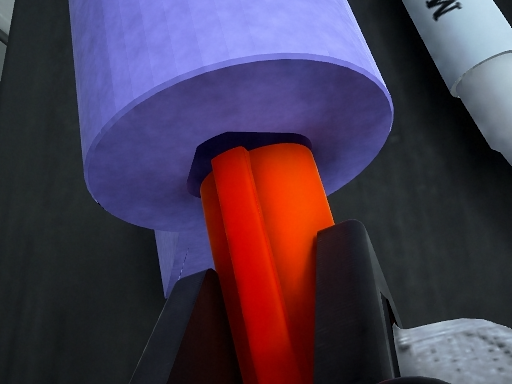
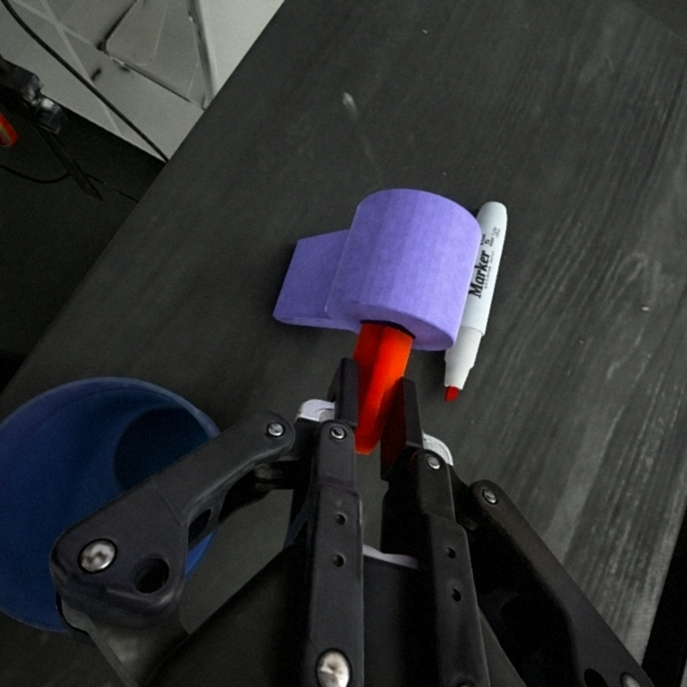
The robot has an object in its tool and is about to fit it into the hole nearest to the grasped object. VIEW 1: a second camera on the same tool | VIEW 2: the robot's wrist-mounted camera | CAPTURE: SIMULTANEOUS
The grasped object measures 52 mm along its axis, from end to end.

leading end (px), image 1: (252, 172)
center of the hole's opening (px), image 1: (245, 166)
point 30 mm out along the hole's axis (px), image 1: (288, 328)
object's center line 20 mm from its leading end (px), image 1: (278, 272)
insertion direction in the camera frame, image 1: [-0.23, -0.87, 0.44]
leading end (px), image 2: (387, 331)
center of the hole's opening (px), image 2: (387, 329)
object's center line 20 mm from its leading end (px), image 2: (375, 376)
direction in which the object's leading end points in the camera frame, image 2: [0.29, -0.93, 0.22]
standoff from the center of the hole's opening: 0.7 mm
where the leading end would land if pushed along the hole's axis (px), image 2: (388, 330)
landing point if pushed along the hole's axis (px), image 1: (252, 169)
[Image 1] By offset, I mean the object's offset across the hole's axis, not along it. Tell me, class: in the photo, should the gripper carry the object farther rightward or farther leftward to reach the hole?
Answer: It should carry it farther leftward.
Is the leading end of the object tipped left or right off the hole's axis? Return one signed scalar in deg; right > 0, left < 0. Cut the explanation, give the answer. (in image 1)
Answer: 0.9
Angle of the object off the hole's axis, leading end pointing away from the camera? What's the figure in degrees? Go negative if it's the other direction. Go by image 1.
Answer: 1.6
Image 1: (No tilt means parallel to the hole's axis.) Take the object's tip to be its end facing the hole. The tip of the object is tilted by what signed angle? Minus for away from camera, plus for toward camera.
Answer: -1.6°
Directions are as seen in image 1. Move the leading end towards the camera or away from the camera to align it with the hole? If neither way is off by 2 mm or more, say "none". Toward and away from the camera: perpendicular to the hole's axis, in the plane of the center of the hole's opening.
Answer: none
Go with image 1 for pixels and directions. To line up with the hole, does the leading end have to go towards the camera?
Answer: yes
